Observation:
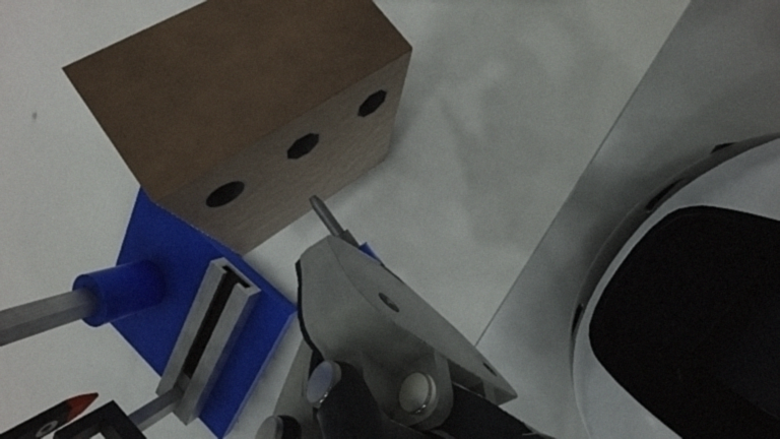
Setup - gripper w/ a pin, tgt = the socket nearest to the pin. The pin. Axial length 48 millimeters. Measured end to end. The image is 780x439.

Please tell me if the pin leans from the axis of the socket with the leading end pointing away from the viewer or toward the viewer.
toward
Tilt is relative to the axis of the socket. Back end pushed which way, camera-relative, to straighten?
Toward the camera.
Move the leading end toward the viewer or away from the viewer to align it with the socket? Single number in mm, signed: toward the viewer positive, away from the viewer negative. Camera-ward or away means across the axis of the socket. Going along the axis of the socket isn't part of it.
-4
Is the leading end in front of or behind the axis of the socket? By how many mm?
4 mm in front
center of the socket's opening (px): (303, 146)
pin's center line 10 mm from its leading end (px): (330, 222)
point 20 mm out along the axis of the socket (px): (338, 191)
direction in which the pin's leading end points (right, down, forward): [-0.59, -0.81, -0.03]
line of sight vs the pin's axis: 82.0°
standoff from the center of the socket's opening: 17 mm
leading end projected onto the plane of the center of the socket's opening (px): (281, 156)
